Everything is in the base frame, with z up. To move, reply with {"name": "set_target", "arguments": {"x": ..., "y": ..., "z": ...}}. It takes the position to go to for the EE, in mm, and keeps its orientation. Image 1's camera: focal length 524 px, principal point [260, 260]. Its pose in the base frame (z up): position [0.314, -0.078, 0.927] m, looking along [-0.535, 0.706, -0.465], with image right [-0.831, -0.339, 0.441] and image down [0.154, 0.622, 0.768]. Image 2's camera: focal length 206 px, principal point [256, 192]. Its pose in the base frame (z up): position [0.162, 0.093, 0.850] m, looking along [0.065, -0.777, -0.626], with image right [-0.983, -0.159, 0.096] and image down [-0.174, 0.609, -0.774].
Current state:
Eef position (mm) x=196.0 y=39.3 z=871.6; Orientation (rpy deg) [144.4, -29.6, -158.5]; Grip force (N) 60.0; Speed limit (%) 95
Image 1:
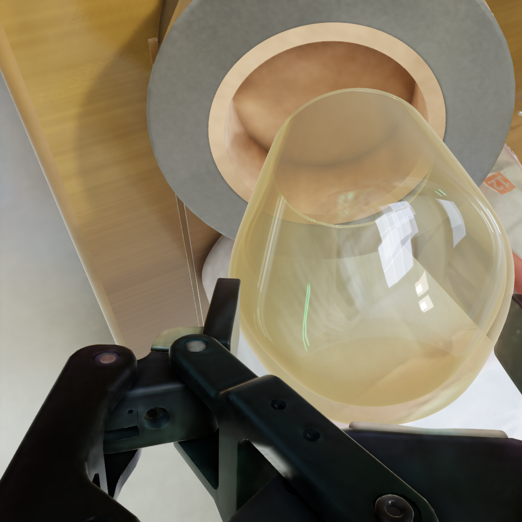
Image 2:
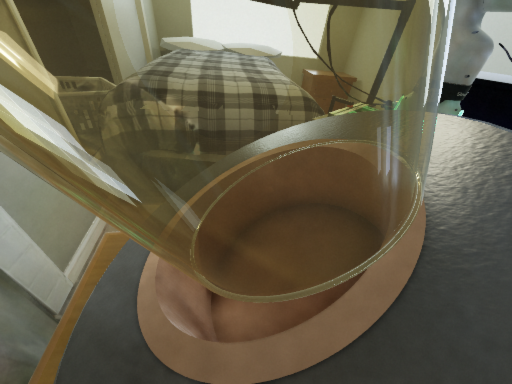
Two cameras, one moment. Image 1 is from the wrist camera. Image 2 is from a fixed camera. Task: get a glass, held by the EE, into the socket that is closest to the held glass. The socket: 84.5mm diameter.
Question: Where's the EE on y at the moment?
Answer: 39.3

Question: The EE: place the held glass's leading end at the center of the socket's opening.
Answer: {"name": "set_target", "arguments": {"x": 205.2, "y": 35.3, "z": 860.3}}

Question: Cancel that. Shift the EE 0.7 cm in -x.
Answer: {"name": "set_target", "arguments": {"x": 189.0, "y": 39.3, "z": 871.6}}
